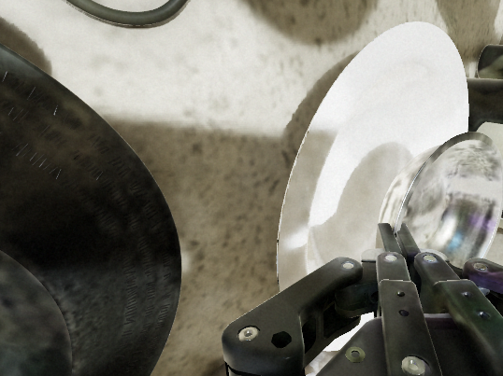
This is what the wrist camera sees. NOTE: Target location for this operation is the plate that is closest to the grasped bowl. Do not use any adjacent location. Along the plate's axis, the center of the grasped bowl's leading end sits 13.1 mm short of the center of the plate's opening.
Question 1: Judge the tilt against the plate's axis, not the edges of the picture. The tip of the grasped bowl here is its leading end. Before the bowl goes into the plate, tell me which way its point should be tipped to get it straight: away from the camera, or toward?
Toward
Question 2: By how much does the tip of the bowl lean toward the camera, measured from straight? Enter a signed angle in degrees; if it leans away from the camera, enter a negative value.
-14°
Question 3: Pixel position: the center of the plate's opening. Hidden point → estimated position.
(402, 203)
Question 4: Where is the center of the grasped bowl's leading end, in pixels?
(416, 211)
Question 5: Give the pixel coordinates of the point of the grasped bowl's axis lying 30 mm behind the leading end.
(454, 225)
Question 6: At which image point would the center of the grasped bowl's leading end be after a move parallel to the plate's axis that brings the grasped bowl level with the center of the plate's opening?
(400, 205)
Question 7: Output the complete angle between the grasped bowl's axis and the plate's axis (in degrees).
14 deg
